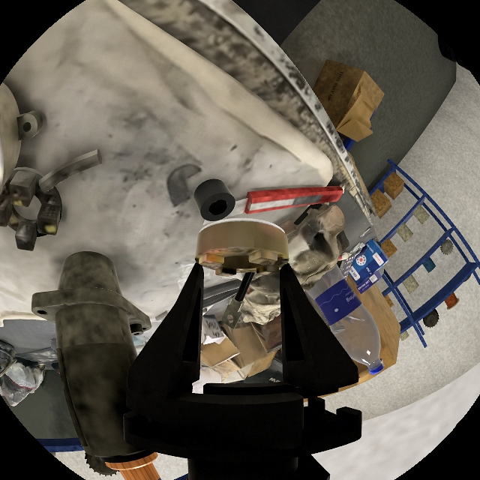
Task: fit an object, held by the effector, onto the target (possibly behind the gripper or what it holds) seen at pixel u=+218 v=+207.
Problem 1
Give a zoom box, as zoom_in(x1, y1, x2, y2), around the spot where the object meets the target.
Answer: zoom_in(130, 120, 380, 370)
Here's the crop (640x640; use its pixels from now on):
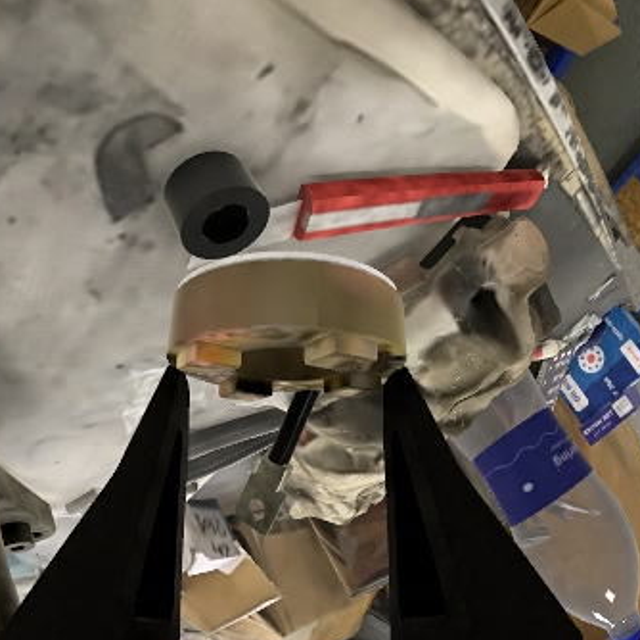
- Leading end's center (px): [287, 304]
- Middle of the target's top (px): [226, 224]
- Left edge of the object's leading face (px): [184, 311]
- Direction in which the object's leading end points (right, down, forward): [0.01, -0.93, 0.38]
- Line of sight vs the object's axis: 67°
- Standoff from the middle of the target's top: 31 mm
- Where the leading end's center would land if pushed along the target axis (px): [238, 219]
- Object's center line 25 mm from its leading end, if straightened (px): [337, 391]

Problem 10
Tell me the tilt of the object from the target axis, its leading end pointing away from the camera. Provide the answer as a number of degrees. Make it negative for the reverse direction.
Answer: -6

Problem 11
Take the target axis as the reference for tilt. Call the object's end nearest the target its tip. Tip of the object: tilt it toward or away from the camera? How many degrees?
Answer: Away, 6°

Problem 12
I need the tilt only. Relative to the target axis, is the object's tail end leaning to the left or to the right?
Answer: Left

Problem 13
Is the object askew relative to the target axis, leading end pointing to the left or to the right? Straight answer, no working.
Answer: Right
